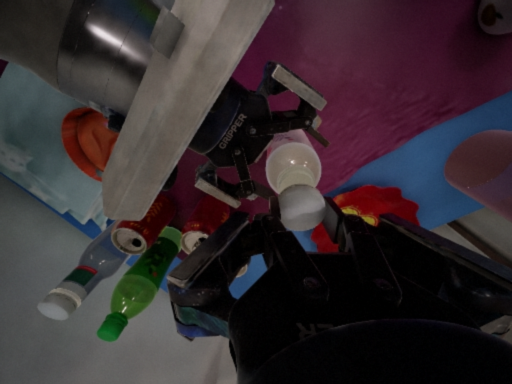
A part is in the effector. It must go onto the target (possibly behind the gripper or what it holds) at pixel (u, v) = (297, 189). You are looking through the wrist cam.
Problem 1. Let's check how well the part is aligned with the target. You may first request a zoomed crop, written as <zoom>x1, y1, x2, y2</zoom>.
<zoom>260, 140, 360, 240</zoom>
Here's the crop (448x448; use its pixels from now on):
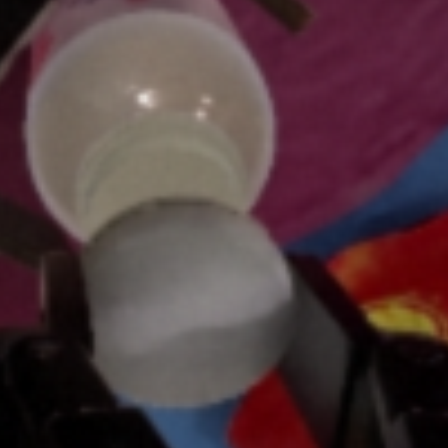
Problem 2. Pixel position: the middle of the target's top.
(166, 223)
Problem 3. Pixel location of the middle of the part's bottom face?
(175, 289)
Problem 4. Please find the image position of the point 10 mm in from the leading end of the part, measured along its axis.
(182, 318)
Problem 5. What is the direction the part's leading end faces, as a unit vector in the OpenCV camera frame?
[0.06, -0.47, 0.88]
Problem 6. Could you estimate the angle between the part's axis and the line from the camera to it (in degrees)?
32.4°
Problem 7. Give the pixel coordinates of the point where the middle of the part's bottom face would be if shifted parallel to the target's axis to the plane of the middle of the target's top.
(156, 212)
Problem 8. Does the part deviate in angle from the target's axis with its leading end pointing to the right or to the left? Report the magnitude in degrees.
right, 0.4°
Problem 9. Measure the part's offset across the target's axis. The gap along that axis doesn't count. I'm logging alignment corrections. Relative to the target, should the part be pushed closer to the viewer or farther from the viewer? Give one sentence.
It should be pushed farther from the viewer.
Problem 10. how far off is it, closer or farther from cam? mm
closer, 3.2 mm
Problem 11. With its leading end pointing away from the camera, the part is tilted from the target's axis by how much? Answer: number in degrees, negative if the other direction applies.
+0.1
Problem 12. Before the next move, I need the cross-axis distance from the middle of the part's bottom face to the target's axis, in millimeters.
3.5 mm
